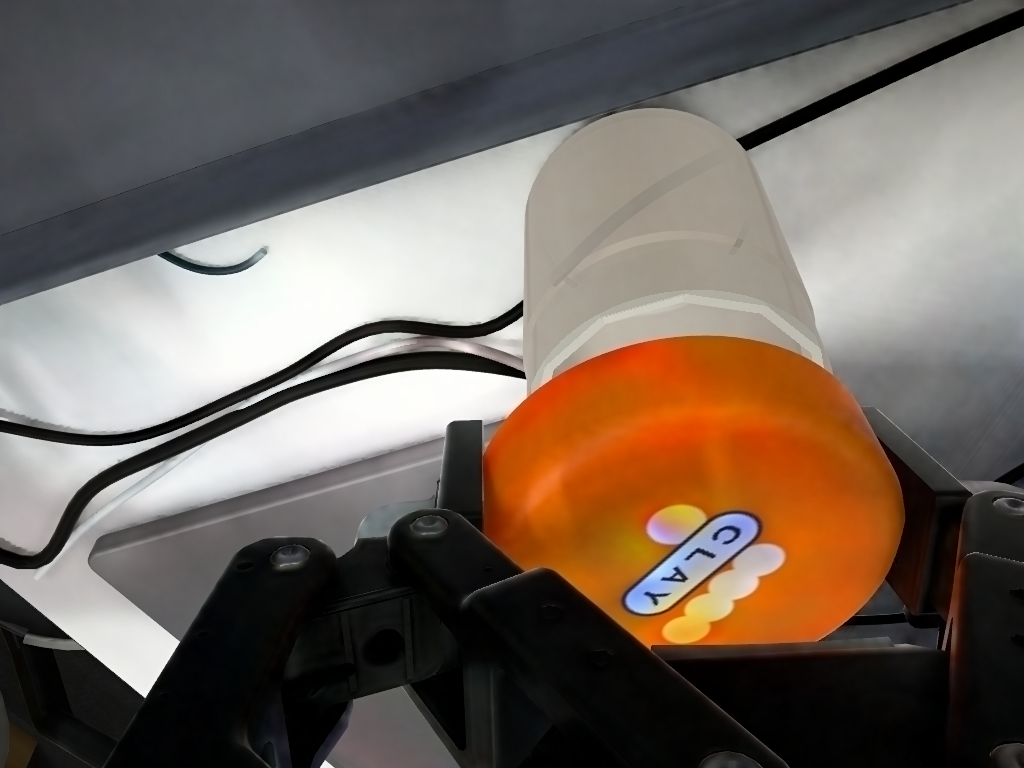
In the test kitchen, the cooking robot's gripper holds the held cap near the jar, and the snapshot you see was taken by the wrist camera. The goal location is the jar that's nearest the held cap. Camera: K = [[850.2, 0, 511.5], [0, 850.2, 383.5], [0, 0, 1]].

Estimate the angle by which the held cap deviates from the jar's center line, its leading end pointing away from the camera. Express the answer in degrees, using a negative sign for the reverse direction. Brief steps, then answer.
If it were straight, the held cap would be seen about 50° from end-on
It's seen about 48° from end-on
Its back end leans 50 - 48 = 2° toward the camera, so its leading end points away from the camera
So: 2
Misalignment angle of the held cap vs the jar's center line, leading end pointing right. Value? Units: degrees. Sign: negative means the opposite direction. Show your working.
Leading end at [670, 490]
10 mm back along its center line: [681, 533]
If it were straight, that would be at [677, 534]
The difference has a component of 3.9 px right
At about 5.8 px/mm, that's 3.9 / 5.8 = 0.7 mm
Its back end leans asin(0.7 / 10) = 4° that way, so its leading end points left
So: -4
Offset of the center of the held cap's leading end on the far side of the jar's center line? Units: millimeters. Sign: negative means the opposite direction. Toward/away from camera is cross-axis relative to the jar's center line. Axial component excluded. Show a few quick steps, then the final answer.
Leading end at [670, 490], jar at [678, 414]
Gap along the axis ≈ 31.8 mm
Pushed straight on, it lands at [652, 376]
Its miss has a component of 41.2 px toward the camera
Scale that way ≈ 3.37 px/mm
Offset = 41.2 / 3.37 = 12.2 mm
So: -12.2
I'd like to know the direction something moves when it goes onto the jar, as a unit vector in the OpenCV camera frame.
[0.02, -0.67, 0.75]
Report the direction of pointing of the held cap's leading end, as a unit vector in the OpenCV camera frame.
[-0.04, -0.64, 0.77]
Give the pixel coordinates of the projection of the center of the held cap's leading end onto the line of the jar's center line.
[699, 528]
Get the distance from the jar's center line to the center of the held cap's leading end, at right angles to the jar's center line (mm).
12.9 mm
